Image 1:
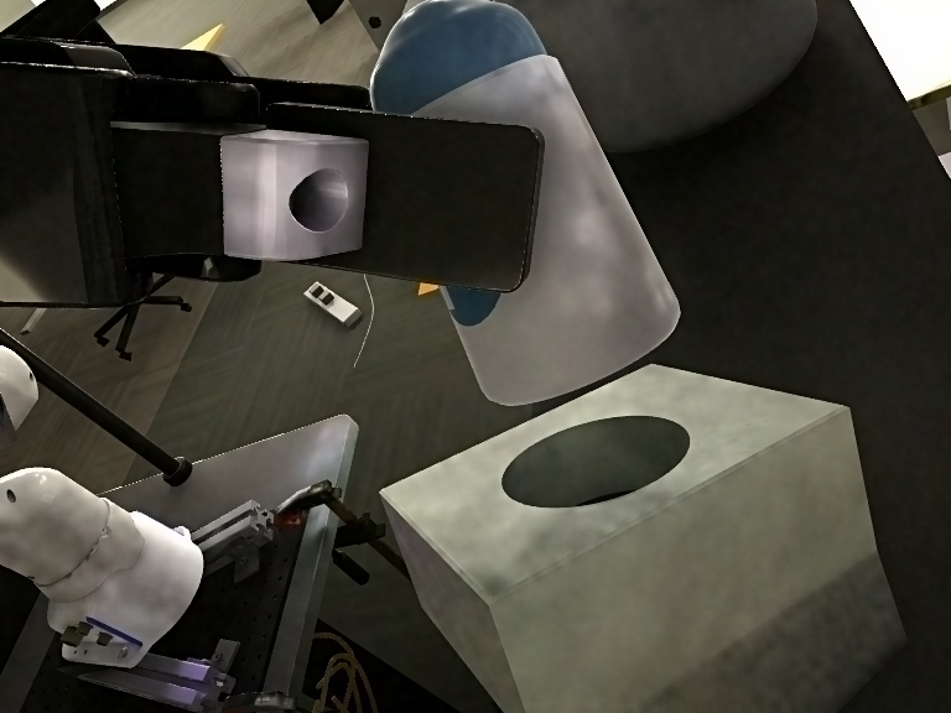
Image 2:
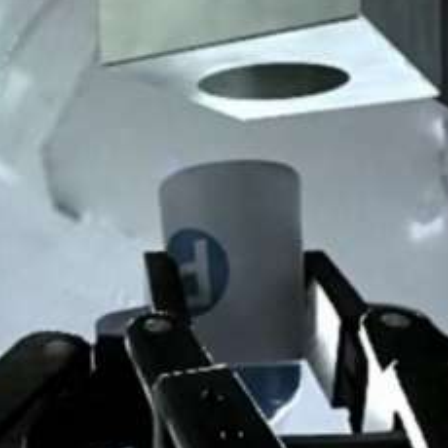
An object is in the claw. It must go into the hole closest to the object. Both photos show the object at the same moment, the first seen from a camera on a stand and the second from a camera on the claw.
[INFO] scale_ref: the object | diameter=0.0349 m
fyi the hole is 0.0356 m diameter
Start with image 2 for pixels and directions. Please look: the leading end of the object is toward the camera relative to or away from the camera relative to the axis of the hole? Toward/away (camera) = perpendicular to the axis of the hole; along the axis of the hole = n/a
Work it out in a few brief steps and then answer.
Image 2: leading end at (227, 177), hole at (272, 83)
Image 1: leading end at (584, 360), hole at (593, 457)
Let g be the gap along the axis, d the offset away from image 2's camera, and s the offset to the right in image 2
s ≈ -10.7 mm
In image 2 it looks 21.8 mm out along the axis: 0.97 g + 0.24 d + 0.01 s = 21.8
In image 1 it looks 3.1 mm across the axis (right is positive): 1.0 d - 0.03 s = 3.1
Solving: g = 21.9 mm, d = 2.8 mm
Final answer: Away
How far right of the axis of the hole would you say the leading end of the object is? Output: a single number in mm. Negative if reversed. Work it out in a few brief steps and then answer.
Leading end at (227, 177), hole at (272, 83)
Gap along the axis ≈ 21.9 mm
Pushed straight in, it lands at (227, 88)
Its miss has a component of 44.7 px left
Scale that way ≈ 4.19 px/mm
Offset = 44.7 / 4.19 = 10.7 mm
Final answer: -10.7
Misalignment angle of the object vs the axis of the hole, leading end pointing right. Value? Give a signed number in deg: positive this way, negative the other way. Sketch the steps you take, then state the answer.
Leading end at (227, 177)
30 mm back along its center line: (236, 299)
If it were straight, that would be at (228, 299)
The difference has a component of 7.9 px right
At about 4.18 px/mm, that's 7.9 / 4.18 = 1.9 mm
Its rear end leans asin(1.9 / 30) = 4° that way, so its leading end points left
Final answer: -4
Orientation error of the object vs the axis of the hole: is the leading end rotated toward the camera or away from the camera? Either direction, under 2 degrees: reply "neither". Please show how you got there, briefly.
If it were straight, the object would be seen about 83° from end-on
It's seen about 75° from end-on
Its rear end leans 83 - 75 = 8° toward the camera, so its leading end points away from the camera
Final answer: Away
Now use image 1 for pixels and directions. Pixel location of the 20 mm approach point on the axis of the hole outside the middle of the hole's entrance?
(564, 358)
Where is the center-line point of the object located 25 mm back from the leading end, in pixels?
(521, 222)
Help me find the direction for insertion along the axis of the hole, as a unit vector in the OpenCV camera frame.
[0.30, 0.92, 0.25]
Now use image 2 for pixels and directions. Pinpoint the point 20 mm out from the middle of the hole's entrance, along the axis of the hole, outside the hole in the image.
(272, 167)
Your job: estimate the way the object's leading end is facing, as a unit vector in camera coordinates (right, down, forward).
[-0.04, -0.99, 0.16]
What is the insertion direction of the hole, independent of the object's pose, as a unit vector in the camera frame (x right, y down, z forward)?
[0.00, -1.00, 0.01]
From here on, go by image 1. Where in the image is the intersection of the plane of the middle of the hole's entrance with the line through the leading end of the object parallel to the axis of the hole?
(617, 477)
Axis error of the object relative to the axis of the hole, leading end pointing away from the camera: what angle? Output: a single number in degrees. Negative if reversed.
-3
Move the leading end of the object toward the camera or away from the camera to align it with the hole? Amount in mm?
Away, 10.6 mm
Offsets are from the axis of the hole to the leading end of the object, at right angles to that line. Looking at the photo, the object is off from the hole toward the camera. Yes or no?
Yes
